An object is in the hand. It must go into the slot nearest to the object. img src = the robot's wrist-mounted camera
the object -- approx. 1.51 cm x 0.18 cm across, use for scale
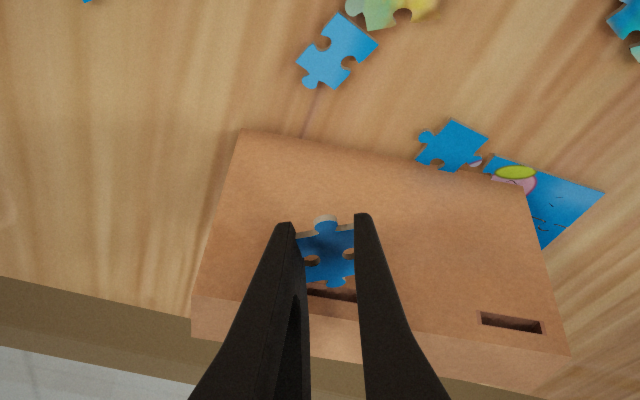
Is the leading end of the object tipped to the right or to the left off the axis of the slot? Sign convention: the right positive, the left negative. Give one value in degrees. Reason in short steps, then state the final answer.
Leading end at (335, 284)
30 mm back along its center line: (324, 217)
If it were straight, that would be at (364, 209)
The difference has a component of 33.6 px to the left
At about 4.64 px/mm, that's 33.6 / 4.64 = 7.2 mm
Its tail end leans asin(7.2 / 30) = 14° that way, so its leading end points to the right
Answer: 14

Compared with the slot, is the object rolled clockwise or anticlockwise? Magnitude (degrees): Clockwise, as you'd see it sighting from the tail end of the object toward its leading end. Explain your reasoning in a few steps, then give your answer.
Across its leading end, its midline runs from (326, 285) to (345, 282)
Matched to the slot, that would run from (326, 284) to (345, 284)
So it's rolled about 12° anticlockwise
Answer: Anticlockwise, 12 degrees

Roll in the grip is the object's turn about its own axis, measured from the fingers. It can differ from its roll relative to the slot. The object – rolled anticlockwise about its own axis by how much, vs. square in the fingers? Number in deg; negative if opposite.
7

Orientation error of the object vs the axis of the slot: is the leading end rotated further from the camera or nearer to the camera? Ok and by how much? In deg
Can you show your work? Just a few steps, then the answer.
Leading end at (335, 284)
30 mm back along its center line: (324, 217)
If it were straight, that would be at (364, 209)
The difference has a component of 17.7 px nearer to the camera
At about 3.38 px/mm, that's 17.7 / 3.38 = 5.2 mm
Its tail end leans asin(5.2 / 30) = 10° that way, so its leading end points further from the camera
Answer: Further, 10 degrees

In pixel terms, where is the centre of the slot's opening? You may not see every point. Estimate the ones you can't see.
(331, 292)

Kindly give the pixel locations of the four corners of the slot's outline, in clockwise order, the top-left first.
(300, 280), (363, 291), (363, 304), (298, 293)

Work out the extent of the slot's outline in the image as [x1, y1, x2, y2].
[298, 280, 363, 304]

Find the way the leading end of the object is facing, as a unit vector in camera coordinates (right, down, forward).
[0.10, 0.61, 0.79]

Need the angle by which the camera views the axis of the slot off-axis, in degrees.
34 degrees

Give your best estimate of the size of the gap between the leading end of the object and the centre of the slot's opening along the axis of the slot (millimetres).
3.9 mm

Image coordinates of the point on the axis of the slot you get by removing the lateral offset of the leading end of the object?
(334, 284)

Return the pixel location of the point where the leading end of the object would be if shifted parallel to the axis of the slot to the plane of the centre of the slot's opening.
(332, 292)
